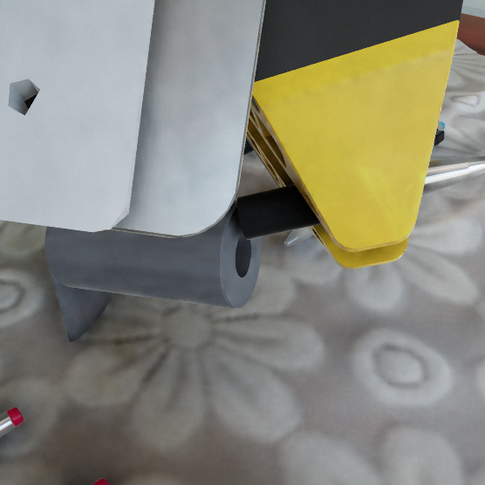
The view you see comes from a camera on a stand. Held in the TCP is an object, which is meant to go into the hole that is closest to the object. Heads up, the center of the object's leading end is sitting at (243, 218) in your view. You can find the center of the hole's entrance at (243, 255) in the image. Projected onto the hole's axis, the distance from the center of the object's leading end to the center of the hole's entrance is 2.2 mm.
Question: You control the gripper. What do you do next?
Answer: Tilt the object's back end 15° down in the image and 11° towards the camera, pivoting on its leading end. Shift the object 9.2 mm down in the image and 7.9 mm away from the camera. Then guide it straight in.

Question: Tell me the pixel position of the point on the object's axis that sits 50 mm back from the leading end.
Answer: (468, 167)

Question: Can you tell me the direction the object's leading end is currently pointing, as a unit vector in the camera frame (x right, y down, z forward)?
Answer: [-0.94, 0.19, 0.29]

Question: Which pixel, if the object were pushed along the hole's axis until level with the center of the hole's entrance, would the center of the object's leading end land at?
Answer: (234, 218)

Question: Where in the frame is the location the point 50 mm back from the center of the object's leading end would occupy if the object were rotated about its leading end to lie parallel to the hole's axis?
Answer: (478, 228)
